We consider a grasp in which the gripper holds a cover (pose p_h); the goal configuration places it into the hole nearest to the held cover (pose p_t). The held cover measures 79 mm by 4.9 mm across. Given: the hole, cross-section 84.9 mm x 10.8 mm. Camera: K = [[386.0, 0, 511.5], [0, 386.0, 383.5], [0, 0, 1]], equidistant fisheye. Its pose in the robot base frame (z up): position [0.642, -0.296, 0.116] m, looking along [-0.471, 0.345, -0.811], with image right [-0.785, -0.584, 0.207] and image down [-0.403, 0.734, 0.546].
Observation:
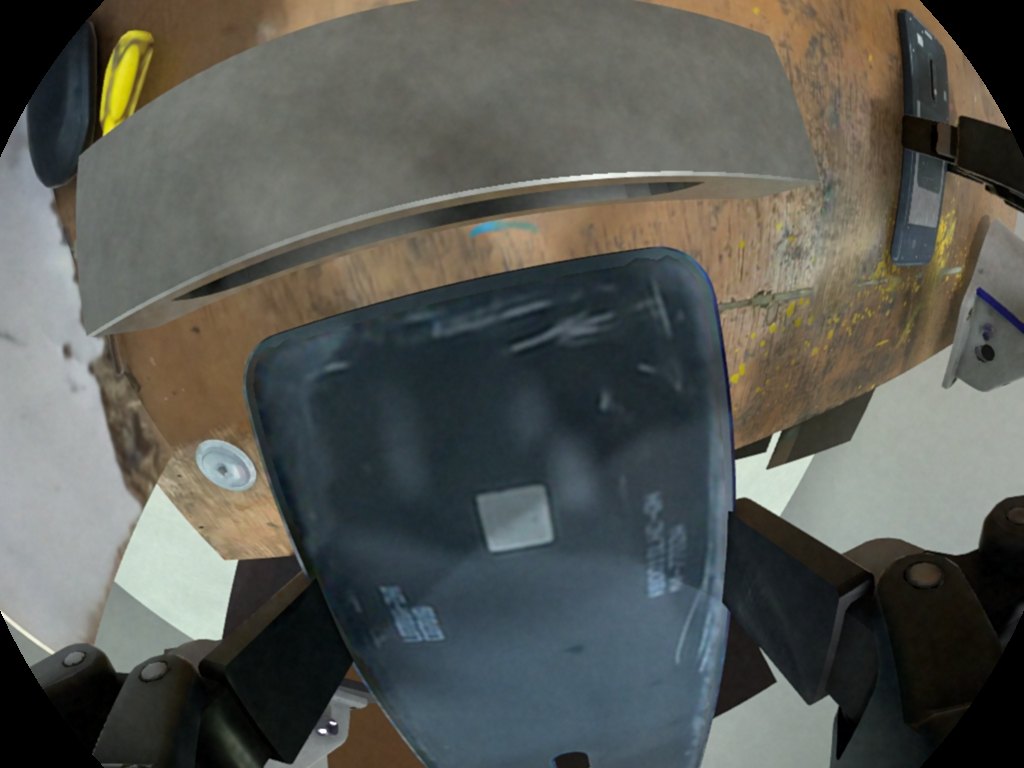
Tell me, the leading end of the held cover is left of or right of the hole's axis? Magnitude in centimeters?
0.01 cm right
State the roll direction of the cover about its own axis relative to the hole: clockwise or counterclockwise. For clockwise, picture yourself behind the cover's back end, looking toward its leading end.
Counterclockwise
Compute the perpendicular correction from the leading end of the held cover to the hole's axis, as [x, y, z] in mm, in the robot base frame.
[0.6, -0.5, 1.9]
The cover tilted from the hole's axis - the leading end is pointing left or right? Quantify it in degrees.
1° right
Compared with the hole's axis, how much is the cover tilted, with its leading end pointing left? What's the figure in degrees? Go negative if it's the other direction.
-1
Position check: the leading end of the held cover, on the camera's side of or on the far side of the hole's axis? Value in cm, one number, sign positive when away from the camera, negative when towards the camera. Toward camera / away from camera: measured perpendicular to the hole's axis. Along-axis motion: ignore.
0.20
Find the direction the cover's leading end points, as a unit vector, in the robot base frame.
[0.61, -0.63, -0.48]
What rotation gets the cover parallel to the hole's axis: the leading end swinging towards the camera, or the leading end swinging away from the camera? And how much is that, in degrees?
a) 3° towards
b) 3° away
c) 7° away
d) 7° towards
d
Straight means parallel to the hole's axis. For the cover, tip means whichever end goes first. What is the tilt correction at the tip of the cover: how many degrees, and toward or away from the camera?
7° toward the camera
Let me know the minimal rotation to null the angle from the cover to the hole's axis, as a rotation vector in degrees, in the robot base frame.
[-4, -5, 1]
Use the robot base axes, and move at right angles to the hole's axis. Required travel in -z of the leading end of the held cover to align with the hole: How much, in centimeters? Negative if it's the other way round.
-0.19
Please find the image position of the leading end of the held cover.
x=451, y=285
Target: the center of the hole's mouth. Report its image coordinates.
x=436, y=219
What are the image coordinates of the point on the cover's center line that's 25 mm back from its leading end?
x=487, y=449
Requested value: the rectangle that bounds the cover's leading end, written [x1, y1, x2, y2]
[263, 243, 675, 340]
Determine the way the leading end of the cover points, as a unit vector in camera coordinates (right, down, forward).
[-0.21, -0.97, -0.11]
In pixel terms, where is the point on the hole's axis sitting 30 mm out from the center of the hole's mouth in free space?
x=481, y=418
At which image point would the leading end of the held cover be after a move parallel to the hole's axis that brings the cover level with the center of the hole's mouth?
x=437, y=221
